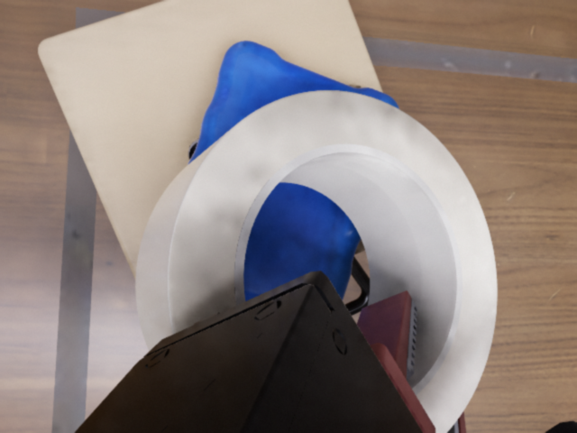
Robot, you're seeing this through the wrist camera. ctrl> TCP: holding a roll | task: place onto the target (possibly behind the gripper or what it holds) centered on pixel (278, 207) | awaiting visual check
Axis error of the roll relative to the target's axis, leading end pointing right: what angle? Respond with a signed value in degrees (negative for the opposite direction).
-16

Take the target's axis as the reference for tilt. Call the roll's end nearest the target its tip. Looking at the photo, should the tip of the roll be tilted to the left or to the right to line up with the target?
To the right.
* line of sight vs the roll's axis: 26°
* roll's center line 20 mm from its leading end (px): x=313, y=281

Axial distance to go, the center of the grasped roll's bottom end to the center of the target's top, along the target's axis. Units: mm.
Hard to tell from nearly end-on: roughly 16 to 39 mm. A look from the side would settle it.
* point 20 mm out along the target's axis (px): x=286, y=206
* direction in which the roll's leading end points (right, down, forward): [-0.45, 0.13, 0.89]
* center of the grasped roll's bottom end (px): x=288, y=281

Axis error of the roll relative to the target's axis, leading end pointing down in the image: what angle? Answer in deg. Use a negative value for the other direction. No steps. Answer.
8

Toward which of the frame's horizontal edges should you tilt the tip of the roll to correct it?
Toward the top edge

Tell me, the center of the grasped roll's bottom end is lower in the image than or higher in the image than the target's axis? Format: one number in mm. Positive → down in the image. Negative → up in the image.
29.4

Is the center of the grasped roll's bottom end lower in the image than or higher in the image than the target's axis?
lower
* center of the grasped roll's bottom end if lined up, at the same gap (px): x=289, y=206
